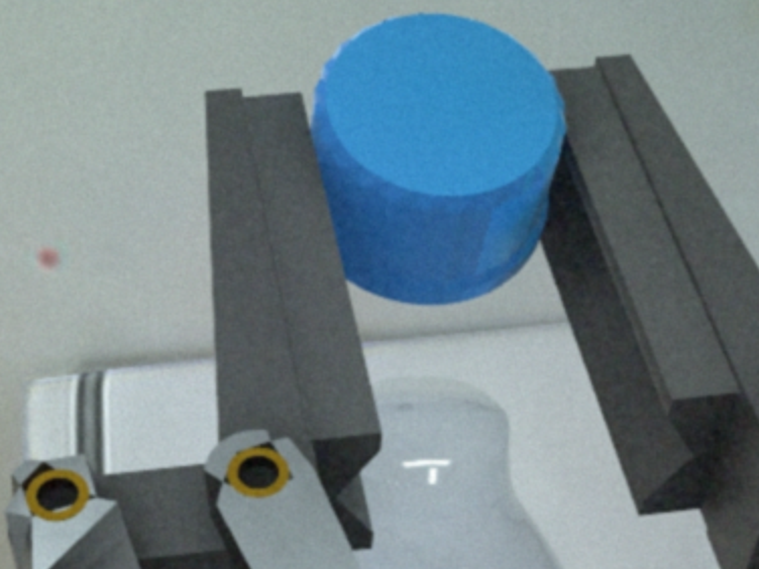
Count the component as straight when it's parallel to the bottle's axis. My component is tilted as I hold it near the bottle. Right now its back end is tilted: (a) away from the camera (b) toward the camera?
b
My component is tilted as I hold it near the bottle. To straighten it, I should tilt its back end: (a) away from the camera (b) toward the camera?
a
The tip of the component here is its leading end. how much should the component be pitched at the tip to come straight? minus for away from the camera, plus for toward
+26°
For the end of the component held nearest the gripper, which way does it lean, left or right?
right
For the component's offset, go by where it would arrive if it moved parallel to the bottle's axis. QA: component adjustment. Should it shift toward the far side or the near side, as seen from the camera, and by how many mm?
Far side, 1.6 mm
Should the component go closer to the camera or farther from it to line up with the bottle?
Farther
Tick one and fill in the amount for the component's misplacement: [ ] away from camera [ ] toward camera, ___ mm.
Toward camera, 1.6 mm
